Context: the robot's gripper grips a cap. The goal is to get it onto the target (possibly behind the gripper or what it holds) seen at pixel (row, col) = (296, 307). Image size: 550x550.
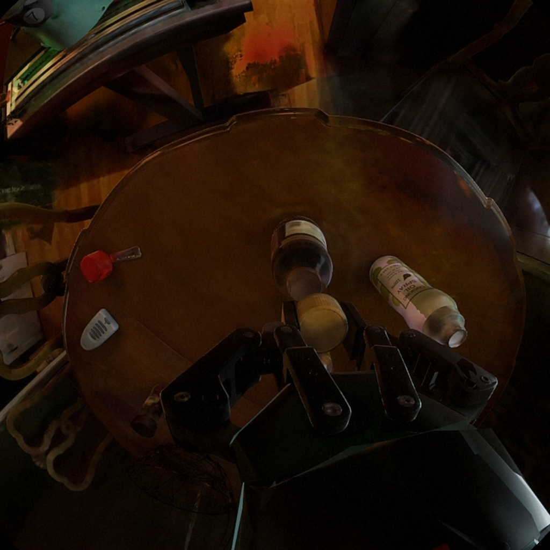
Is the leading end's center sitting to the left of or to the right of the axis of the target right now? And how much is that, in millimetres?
right, 3.7 mm
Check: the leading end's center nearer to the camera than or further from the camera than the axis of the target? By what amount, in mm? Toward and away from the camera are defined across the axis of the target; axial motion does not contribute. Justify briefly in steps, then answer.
Leading end at (316, 317), target at (307, 296)
Gap along the axis ≈ 12.3 mm
Pushed straight on, it lands at (315, 309)
Its miss has a component of 13.6 px further from the camera
Scale that way ≈ 1.32 px/mm
Offset = 13.6 / 1.32 = 10.3 mm
Answer: further, 10.3 mm
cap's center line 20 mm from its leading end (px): (322, 331)
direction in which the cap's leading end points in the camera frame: [0.00, -0.27, 0.96]
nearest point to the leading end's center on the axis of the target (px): (308, 304)
